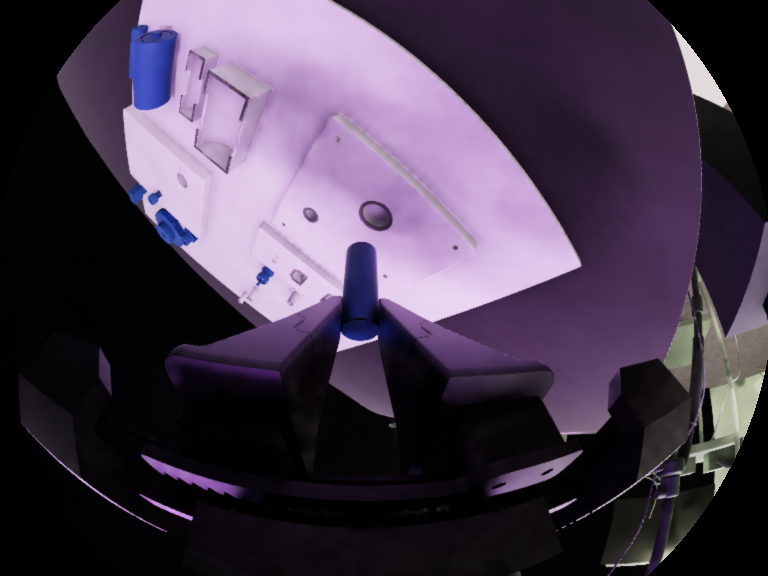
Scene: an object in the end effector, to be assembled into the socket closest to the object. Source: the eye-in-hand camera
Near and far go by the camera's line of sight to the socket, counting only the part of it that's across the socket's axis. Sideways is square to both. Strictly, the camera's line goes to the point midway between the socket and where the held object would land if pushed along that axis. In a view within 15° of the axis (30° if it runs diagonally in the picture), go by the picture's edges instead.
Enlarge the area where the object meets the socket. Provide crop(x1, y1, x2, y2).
crop(270, 170, 440, 340)
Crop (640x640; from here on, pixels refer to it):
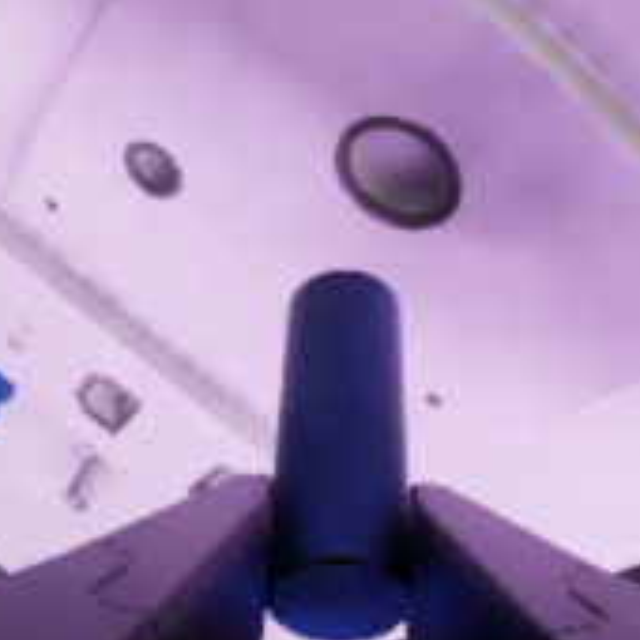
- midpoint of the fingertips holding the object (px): (350, 506)
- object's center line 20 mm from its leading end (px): (342, 413)
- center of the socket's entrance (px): (396, 174)
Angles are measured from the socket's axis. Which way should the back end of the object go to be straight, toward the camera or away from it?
Away from the camera, by 15°.
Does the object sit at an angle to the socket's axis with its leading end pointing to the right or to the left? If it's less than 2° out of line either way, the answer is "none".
left
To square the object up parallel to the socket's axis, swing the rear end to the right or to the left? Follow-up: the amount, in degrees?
left, 18°
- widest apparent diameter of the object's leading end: 114 px
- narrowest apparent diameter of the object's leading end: 88 px
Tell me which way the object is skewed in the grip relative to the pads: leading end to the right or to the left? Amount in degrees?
left, 1°
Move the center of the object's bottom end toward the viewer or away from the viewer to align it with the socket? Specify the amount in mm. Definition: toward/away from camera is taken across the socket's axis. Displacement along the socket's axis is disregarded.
toward, 1.1 mm
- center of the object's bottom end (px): (344, 313)
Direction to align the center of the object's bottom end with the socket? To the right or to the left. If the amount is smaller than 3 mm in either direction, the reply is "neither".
left
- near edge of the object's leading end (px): (366, 271)
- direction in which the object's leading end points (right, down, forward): [-0.04, -0.72, 0.69]
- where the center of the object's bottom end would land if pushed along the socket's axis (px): (419, 194)
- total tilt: 23°
